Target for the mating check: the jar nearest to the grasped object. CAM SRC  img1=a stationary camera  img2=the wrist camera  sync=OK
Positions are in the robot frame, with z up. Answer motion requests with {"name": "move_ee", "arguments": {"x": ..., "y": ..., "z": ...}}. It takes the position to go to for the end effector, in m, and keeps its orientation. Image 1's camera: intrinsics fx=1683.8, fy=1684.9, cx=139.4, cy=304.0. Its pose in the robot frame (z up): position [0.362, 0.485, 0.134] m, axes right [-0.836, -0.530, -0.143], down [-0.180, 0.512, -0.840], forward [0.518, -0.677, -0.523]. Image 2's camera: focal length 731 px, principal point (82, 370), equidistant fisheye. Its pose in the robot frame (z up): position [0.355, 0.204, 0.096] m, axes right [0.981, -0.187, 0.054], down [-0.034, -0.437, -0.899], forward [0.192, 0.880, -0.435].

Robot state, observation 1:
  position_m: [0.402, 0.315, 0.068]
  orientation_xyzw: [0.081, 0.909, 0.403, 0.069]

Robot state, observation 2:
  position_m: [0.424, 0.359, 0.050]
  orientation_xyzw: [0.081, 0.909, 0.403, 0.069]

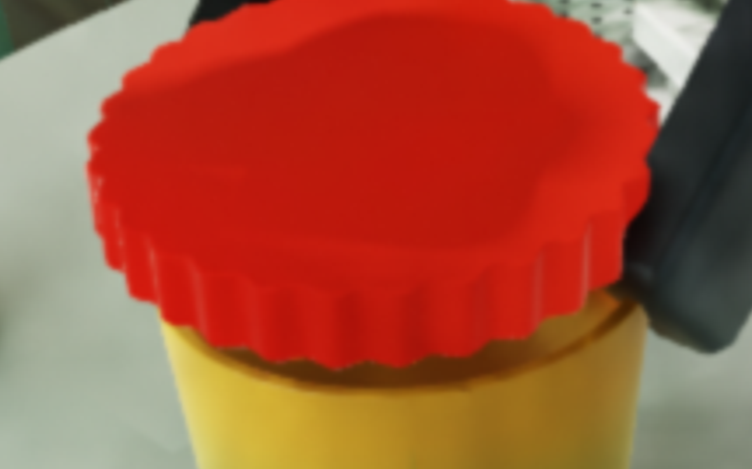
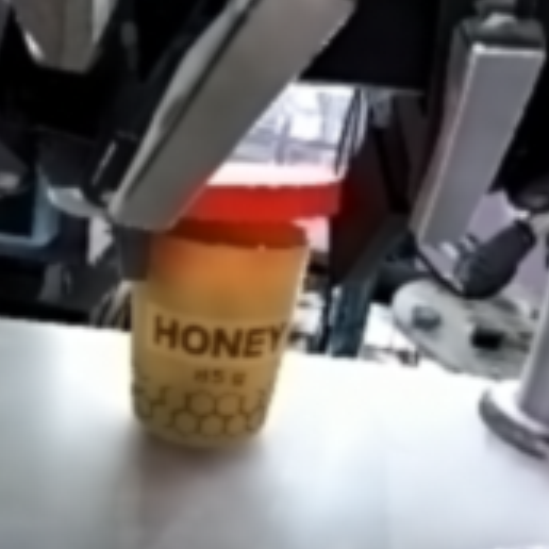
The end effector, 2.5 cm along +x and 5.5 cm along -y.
{"name": "move_ee", "arguments": {"x": 0.449, "y": 0.304, "z": 0.050}}
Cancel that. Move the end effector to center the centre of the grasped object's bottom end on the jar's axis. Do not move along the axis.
{"name": "move_ee", "arguments": {"x": 0.421, "y": 0.360, "z": 0.050}}
